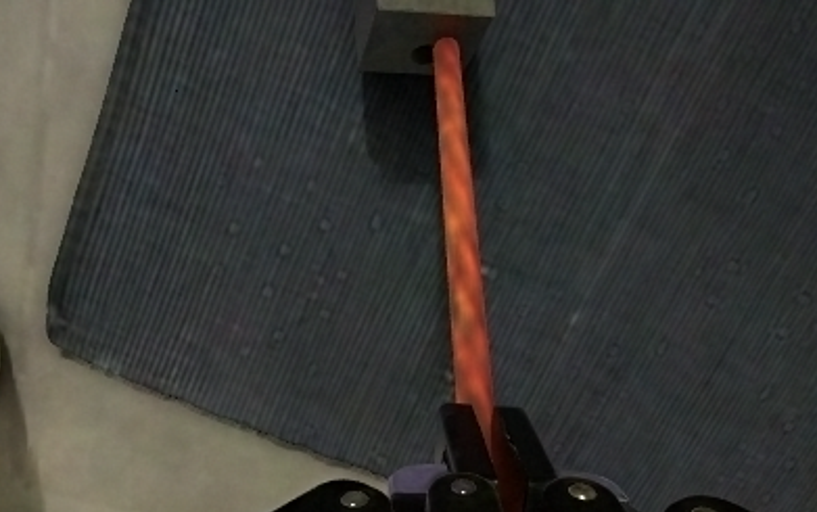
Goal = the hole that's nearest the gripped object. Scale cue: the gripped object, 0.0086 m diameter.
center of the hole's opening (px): (425, 54)
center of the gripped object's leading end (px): (445, 48)
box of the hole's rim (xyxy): [409, 44, 441, 64]
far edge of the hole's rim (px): (426, 64)
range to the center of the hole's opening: 30.0 cm
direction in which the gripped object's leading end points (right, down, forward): [0.04, -0.83, 0.55]
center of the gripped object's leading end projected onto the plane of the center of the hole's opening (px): (445, 38)

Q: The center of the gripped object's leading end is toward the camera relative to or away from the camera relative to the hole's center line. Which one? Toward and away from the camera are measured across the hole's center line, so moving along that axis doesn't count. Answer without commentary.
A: toward

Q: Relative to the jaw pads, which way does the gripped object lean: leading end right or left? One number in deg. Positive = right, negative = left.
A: -1

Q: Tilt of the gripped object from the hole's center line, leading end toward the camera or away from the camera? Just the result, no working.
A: away

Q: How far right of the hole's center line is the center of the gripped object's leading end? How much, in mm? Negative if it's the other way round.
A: 7.0

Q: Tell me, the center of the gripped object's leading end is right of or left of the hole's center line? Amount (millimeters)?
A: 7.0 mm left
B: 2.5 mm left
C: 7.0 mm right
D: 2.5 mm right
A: C
